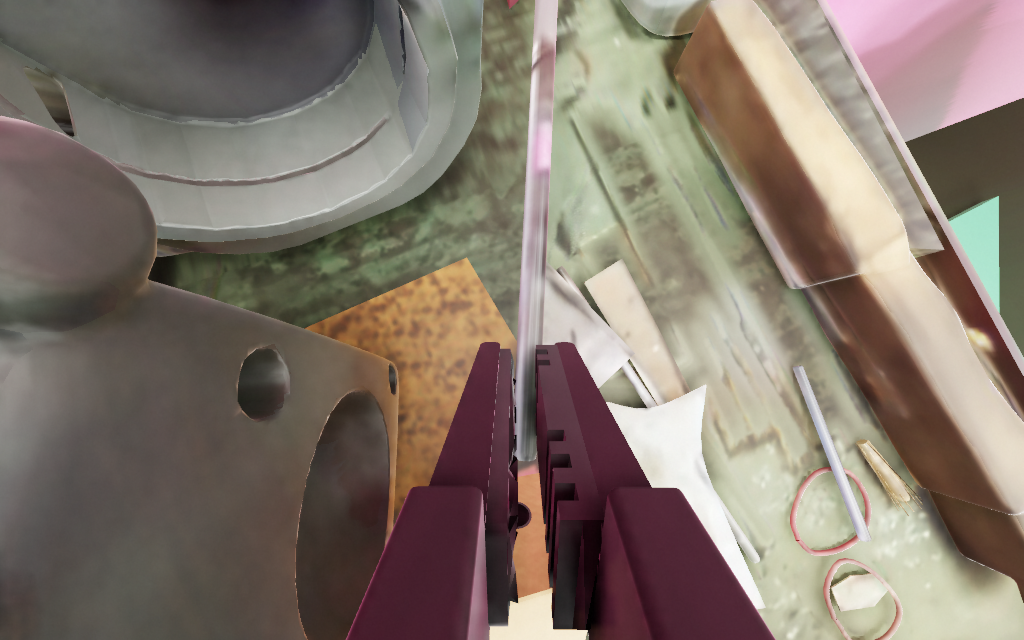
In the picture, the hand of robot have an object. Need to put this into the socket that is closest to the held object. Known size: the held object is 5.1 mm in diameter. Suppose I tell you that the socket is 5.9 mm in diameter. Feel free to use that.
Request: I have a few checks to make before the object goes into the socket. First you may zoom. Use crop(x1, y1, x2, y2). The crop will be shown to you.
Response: crop(320, 280, 680, 640)
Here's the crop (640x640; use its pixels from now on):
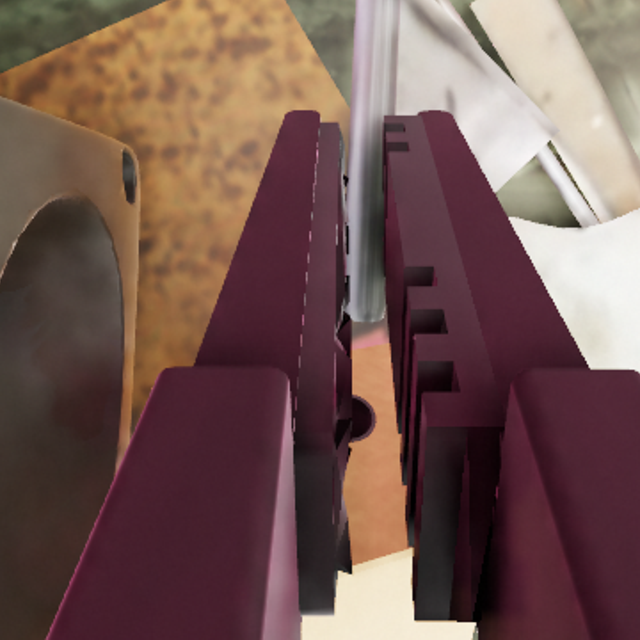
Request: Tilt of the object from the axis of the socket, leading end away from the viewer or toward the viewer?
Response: Toward
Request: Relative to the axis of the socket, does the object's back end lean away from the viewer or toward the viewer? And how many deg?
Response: 23° away
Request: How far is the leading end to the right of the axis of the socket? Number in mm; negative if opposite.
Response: 0.5
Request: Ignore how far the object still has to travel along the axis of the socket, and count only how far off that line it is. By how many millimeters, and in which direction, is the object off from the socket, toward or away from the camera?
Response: 3.3 mm toward the camera
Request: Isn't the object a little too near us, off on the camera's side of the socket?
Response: Yes
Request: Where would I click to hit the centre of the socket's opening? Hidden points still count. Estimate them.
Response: [348, 416]
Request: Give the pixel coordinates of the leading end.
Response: [362, 315]
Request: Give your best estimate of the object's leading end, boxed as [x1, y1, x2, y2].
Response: [339, 308, 386, 323]
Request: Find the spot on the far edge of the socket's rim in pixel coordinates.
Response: [350, 396]
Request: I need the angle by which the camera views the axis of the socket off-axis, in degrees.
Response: 42
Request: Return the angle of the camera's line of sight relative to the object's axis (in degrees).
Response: 73
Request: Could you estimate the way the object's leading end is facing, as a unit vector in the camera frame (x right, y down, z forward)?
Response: [-0.05, 0.99, -0.09]
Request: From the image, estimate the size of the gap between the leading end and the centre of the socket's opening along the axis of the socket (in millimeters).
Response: 18.1
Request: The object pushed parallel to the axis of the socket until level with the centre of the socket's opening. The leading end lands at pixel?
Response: [349, 440]
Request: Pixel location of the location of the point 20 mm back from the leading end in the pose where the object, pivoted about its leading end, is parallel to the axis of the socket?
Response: [380, 148]
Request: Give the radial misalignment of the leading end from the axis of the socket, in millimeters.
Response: 3.3
